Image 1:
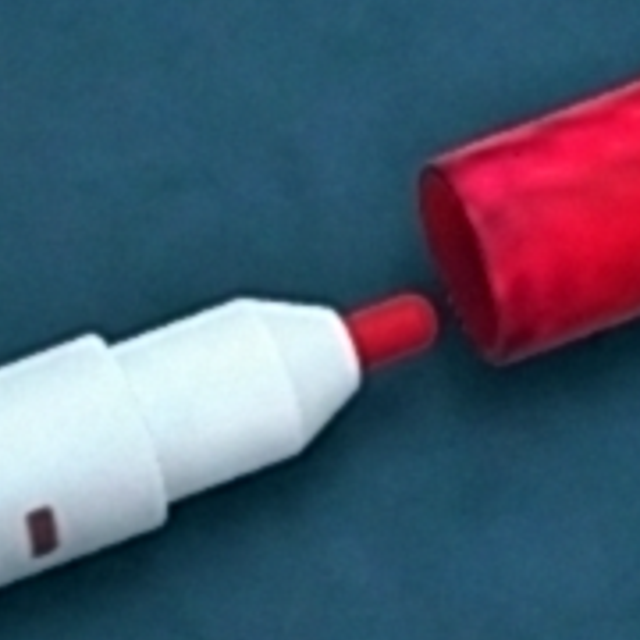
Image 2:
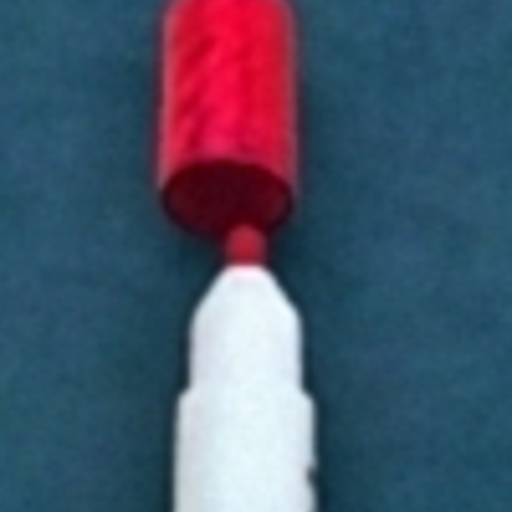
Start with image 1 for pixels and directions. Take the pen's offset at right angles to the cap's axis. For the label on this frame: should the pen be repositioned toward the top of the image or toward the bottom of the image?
Top
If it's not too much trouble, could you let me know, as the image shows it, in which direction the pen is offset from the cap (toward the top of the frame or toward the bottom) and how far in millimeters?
Toward the bottom of the frame, 2.6 mm
